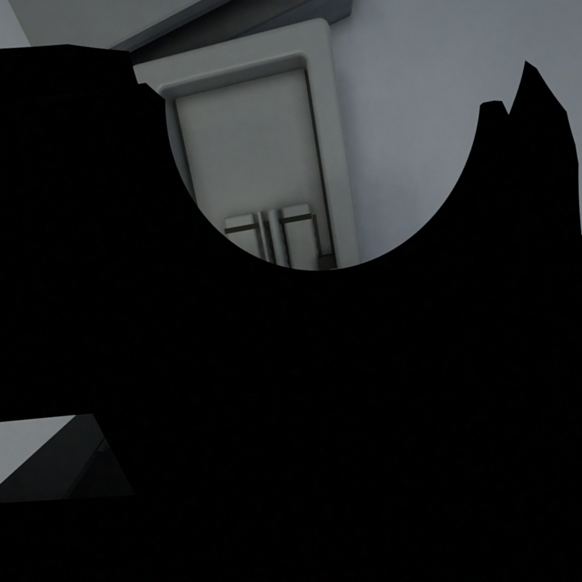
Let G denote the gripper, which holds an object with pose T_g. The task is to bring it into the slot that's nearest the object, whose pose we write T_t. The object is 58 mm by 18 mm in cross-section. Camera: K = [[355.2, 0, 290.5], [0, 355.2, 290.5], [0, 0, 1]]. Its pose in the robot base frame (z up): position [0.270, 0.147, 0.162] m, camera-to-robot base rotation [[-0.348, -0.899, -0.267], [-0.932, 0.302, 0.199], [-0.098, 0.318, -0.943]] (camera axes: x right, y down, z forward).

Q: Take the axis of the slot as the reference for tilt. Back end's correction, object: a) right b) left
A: a
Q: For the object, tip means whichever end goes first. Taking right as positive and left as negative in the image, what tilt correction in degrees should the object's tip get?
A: -10.7°
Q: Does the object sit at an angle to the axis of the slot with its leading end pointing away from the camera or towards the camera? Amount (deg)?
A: 6.1° away
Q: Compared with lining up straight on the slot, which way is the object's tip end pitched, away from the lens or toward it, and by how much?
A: Away from the lens, 6.1°
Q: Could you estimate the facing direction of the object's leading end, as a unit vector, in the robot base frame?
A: [0.98, -0.17, -0.13]
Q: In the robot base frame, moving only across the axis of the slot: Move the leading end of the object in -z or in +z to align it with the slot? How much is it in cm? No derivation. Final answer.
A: 0.2 cm -z
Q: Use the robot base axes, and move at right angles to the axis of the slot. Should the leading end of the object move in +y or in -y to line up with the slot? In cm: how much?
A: 0.4 cm +y
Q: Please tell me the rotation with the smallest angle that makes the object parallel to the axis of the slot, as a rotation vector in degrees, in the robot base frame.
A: [0, -8, 10]
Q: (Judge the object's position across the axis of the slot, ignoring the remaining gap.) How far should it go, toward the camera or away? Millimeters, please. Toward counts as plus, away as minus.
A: -2 mm
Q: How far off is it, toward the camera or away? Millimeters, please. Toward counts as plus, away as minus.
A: +2 mm
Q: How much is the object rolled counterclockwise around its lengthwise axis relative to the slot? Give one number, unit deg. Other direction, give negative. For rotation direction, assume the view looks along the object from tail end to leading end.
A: -1.3
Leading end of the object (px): (231, 55)
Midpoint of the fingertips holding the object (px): (278, 302)
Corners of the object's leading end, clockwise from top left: (126, 65), (326, 13), (327, 46), (157, 88)
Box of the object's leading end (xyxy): [126, 13, 327, 88]
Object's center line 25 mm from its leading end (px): (247, 142)
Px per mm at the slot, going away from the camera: 1.6
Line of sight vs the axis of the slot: 68.1°
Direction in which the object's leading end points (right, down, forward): [-0.17, -0.97, -0.17]
